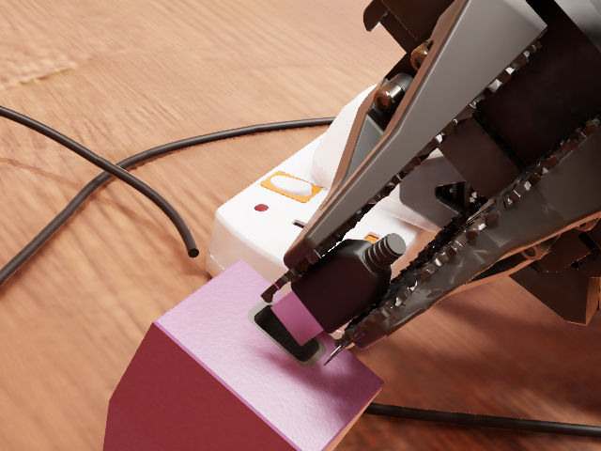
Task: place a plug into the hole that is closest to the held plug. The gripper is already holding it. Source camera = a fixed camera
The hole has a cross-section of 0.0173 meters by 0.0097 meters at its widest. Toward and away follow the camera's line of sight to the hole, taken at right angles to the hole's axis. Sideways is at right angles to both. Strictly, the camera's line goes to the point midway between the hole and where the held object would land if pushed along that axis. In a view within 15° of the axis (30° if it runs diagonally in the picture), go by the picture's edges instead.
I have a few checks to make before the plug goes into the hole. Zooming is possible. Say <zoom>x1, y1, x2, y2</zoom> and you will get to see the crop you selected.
<zoom>190, 150, 470, 430</zoom>
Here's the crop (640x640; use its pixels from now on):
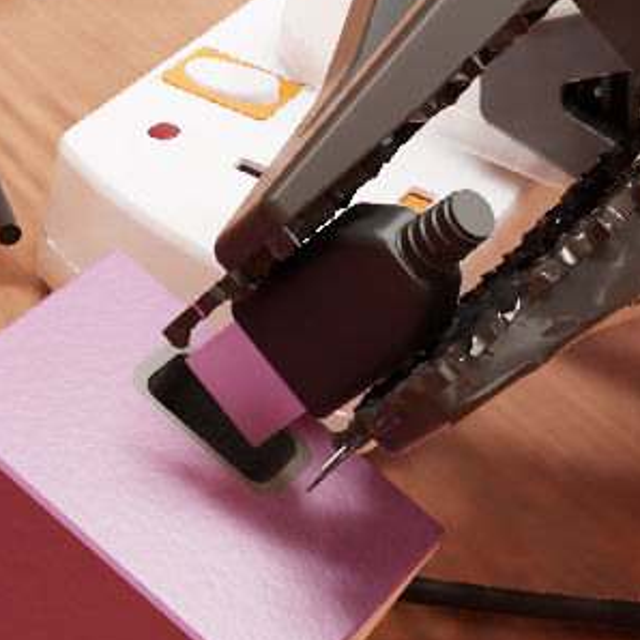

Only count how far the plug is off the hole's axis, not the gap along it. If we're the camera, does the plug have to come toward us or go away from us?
away from us

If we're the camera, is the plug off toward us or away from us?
toward us

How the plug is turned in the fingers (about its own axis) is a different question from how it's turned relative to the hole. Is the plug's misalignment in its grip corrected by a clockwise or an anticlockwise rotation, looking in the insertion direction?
Anticlockwise

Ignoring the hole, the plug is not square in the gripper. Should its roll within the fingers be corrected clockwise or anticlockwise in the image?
Anticlockwise

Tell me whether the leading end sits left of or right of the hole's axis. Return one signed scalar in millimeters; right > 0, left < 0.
-0.6

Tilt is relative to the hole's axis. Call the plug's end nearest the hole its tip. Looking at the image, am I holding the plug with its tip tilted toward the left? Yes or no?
Yes

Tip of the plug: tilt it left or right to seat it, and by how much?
Right by 13°

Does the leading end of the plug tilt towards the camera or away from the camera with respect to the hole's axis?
away

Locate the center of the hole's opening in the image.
(222, 416)

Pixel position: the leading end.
(231, 393)

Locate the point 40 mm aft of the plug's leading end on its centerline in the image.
(453, 228)

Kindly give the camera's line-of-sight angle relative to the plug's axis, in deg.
42°

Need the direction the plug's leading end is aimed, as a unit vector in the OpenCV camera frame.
[-0.54, 0.46, 0.71]

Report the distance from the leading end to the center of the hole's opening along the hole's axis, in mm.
4.7 mm

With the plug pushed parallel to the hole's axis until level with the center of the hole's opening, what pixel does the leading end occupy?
(212, 421)

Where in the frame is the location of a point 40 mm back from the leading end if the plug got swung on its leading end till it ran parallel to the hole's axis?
(404, 135)
